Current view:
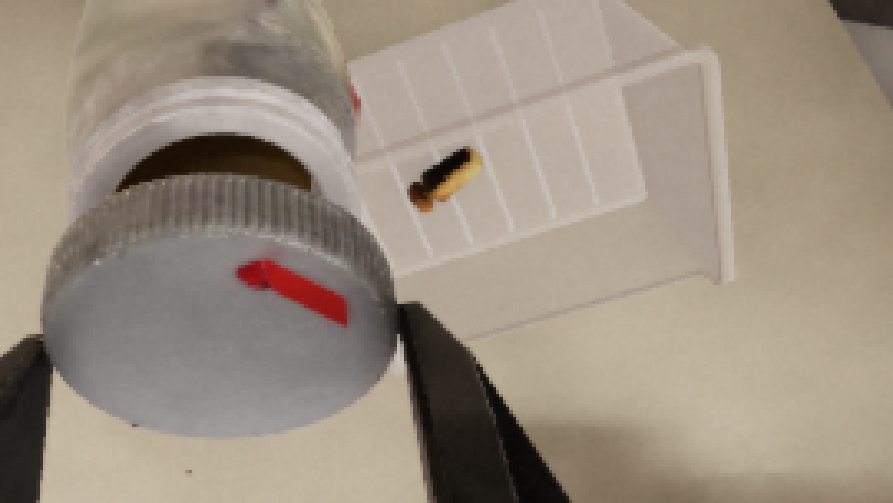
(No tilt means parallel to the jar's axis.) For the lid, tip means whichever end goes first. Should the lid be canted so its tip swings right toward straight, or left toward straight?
Left
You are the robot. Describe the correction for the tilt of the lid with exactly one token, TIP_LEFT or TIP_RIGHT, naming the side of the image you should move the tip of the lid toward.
TIP_LEFT
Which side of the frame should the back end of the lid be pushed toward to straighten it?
Right
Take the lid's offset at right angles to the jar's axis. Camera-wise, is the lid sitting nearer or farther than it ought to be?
farther
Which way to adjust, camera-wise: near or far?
Near.
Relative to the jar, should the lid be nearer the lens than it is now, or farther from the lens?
Nearer
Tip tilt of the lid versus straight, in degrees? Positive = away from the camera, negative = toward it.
-5°
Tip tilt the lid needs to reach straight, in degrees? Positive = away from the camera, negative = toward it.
+5°
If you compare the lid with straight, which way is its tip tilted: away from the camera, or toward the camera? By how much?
Toward the camera, 5 degrees
